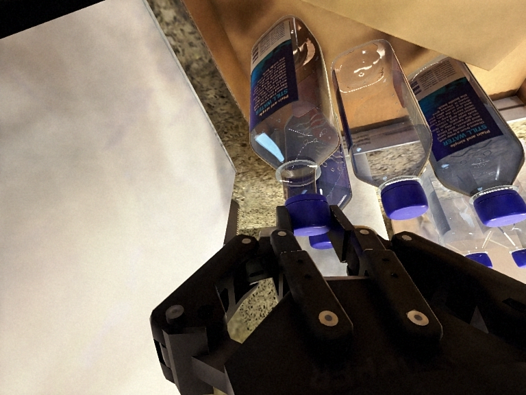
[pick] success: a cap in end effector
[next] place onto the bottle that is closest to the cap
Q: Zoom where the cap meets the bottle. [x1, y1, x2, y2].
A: [250, 150, 350, 250]
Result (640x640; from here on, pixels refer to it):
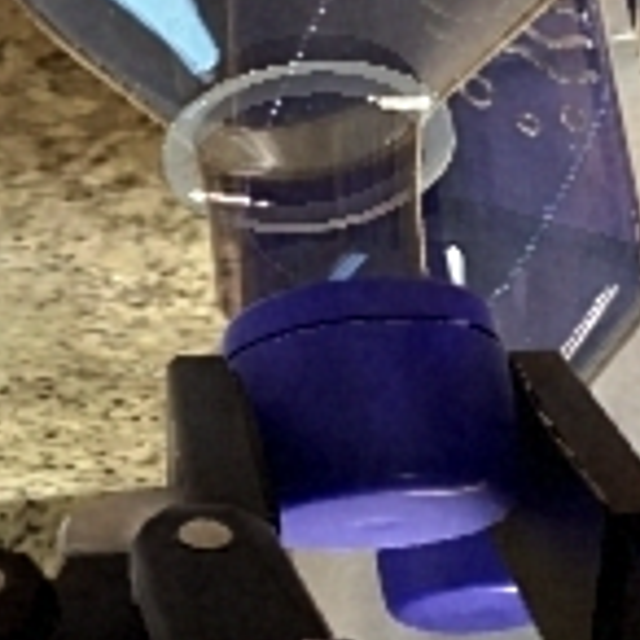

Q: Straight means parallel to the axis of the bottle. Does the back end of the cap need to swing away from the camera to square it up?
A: No

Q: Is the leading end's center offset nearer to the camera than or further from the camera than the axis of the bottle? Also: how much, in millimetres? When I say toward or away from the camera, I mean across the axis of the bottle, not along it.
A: 0 mm
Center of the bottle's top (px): (320,294)
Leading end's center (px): (355,324)
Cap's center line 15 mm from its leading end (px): (369,459)
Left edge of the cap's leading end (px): (220,337)
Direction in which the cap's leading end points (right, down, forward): [-0.03, -0.93, 0.36]
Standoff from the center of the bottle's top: 4 mm
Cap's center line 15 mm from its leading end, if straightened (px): (369,452)
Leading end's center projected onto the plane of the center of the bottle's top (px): (351,290)
